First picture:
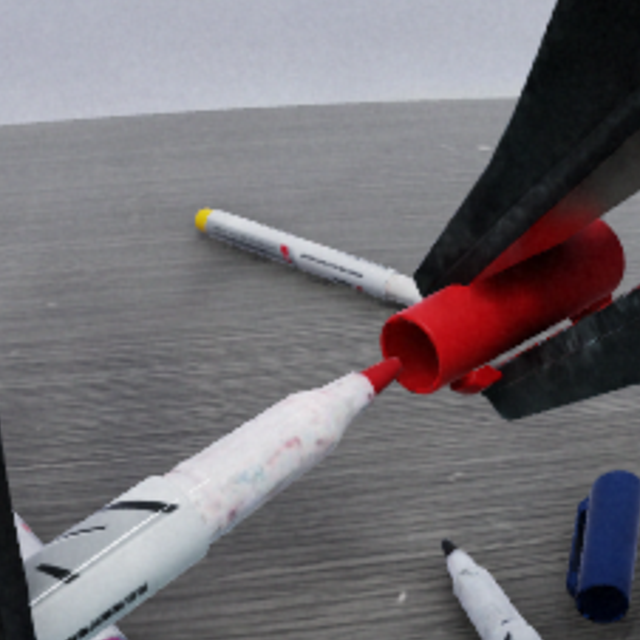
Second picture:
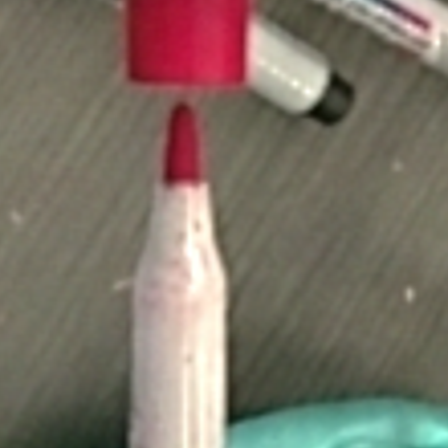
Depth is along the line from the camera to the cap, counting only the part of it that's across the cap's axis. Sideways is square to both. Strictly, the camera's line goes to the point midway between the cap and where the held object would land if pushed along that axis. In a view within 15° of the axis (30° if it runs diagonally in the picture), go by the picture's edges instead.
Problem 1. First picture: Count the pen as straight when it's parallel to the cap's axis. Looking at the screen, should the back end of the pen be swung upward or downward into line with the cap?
upward
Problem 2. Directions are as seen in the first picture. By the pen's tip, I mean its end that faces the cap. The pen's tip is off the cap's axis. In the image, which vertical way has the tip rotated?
Up
